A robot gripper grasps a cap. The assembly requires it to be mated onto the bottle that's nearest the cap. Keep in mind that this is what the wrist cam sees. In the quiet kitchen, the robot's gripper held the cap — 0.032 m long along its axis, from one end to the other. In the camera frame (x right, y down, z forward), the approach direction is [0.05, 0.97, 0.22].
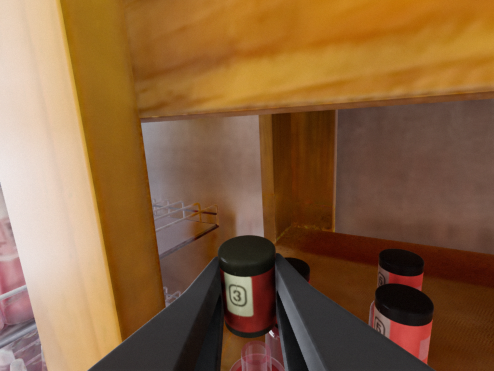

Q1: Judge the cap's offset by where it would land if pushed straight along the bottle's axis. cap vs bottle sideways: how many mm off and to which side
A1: 1.5 mm, left

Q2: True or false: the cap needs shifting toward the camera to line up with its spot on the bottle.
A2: False

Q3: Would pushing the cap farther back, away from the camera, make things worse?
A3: No

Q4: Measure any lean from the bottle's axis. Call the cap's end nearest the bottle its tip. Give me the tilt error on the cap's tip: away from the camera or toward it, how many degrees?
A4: Away from the camera, 3°

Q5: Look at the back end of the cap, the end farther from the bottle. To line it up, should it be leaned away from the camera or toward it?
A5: Away

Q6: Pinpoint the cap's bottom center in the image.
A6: (250, 316)

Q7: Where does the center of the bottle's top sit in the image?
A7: (255, 352)

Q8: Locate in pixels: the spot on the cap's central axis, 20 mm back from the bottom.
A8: (248, 274)

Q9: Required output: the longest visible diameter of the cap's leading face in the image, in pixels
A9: 53

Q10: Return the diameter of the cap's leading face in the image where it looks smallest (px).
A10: 39

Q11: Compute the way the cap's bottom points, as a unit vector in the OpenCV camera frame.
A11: [0.05, 0.96, 0.27]

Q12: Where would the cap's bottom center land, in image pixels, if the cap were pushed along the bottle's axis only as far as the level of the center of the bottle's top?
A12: (252, 355)
